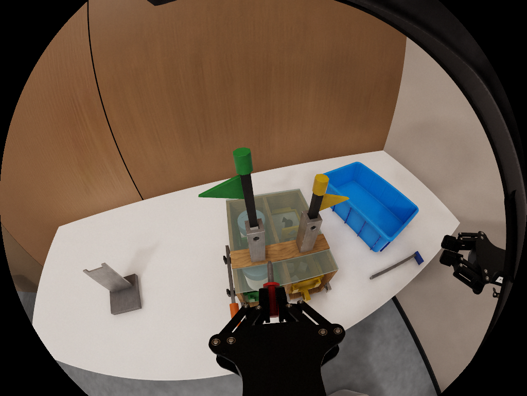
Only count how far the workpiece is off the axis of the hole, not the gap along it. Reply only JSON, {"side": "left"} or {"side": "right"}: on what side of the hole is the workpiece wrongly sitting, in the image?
{"side": "right"}
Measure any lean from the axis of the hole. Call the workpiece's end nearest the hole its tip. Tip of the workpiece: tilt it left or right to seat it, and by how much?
Left by 9°
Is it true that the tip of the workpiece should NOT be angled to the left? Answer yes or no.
no
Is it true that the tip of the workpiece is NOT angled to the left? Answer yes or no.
yes
